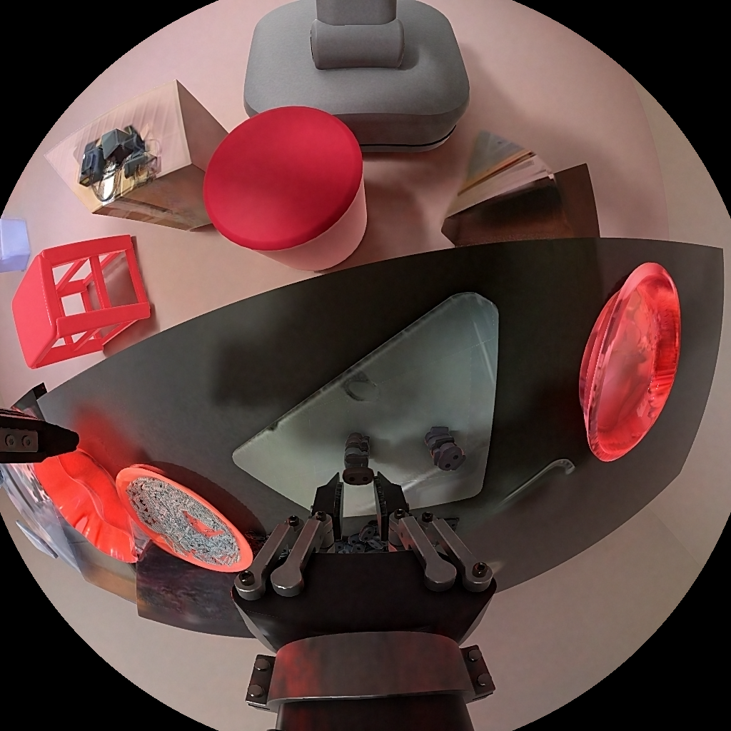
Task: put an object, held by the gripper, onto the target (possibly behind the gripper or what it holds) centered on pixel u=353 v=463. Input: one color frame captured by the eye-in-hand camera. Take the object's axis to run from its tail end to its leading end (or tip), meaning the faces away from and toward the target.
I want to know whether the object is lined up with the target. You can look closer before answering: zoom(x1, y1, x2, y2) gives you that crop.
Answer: zoom(310, 430, 410, 530)
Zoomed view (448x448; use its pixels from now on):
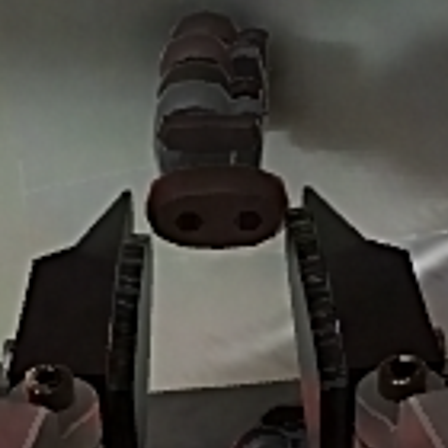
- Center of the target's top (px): (194, 152)
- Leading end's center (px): (216, 191)
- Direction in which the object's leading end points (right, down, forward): [-0.06, -0.31, 0.95]
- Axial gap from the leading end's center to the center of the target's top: 9.4 mm
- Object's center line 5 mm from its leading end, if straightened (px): (217, 212)
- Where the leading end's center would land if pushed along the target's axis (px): (215, 154)
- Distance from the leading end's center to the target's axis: 3.5 mm
